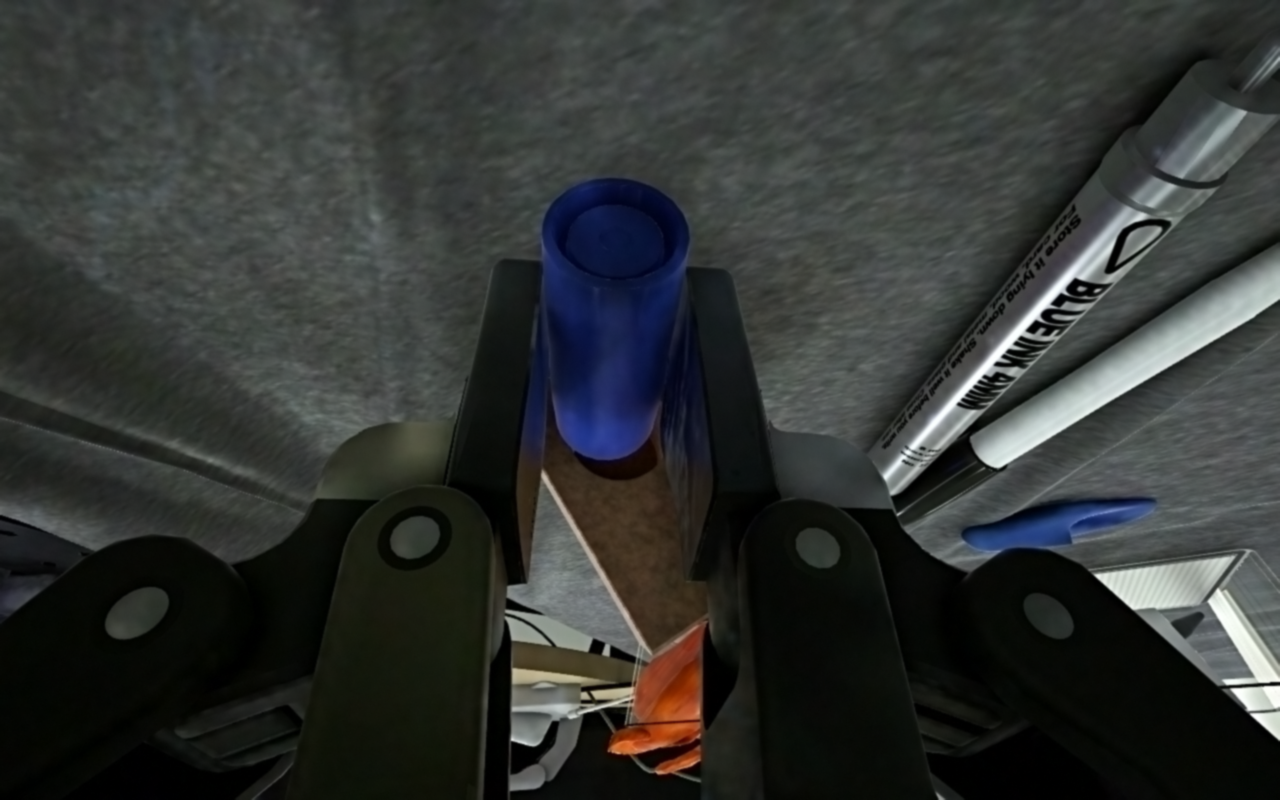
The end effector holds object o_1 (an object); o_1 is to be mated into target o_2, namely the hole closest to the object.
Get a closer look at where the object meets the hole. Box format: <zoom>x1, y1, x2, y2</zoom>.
<zoom>390, 130, 770, 510</zoom>
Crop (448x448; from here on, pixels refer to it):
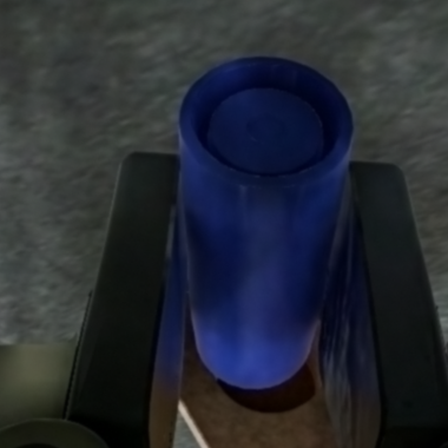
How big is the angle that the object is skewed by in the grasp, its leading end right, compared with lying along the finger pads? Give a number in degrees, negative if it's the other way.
1
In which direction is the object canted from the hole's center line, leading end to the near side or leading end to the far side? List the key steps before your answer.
Leading end at [253, 337]
30 mm back along its center line: [261, 218]
If it were straight, that would be at [257, 259]
The difference has a component of 42.9 px to the far side
At about 8.25 px/mm, that's 42.9 / 8.25 = 5.2 mm
Its rear end leans asin(5.2 / 30) = 10° that way, so its leading end points to the near side
Final answer: Near side
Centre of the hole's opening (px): [270, 352]
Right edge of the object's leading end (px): [311, 342]
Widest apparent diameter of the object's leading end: 116 px
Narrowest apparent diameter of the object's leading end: 103 px
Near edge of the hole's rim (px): [265, 412]
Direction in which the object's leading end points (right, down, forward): [-0.08, 0.47, 0.88]
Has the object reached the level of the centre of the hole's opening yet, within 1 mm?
No
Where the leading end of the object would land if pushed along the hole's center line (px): [253, 352]
